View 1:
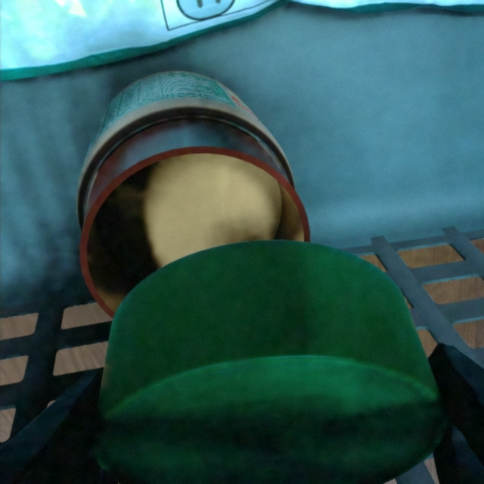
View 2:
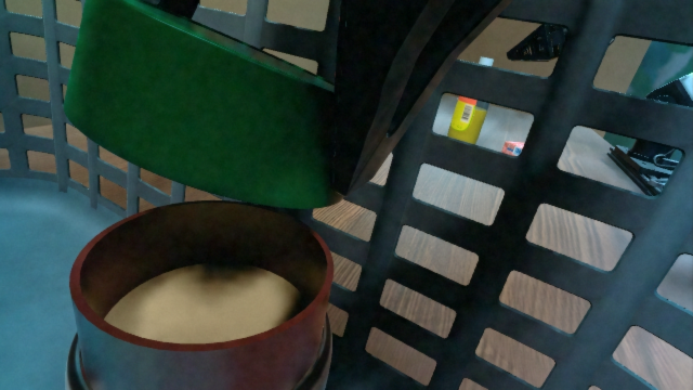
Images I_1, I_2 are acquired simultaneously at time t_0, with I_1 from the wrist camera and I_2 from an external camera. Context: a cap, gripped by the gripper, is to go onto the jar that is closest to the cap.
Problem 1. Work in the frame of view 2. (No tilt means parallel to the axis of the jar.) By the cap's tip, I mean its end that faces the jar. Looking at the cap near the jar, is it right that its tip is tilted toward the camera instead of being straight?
Yes
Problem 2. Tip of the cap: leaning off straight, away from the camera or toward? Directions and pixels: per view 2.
Toward
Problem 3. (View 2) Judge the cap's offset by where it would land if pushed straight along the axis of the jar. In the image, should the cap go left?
Yes
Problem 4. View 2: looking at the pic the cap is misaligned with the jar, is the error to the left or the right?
to the right
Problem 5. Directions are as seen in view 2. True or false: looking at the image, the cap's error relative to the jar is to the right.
True
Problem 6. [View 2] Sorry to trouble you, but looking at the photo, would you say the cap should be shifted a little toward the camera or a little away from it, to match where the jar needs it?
toward
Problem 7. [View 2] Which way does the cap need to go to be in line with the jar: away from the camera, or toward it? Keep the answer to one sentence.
It needs to go toward the camera.
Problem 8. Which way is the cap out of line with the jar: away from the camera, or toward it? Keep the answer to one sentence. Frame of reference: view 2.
It is out of line away from the camera.
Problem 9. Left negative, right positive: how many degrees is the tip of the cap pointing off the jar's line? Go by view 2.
-15°
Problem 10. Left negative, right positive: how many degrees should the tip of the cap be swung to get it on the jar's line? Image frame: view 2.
15°
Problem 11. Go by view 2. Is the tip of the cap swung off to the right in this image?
No.
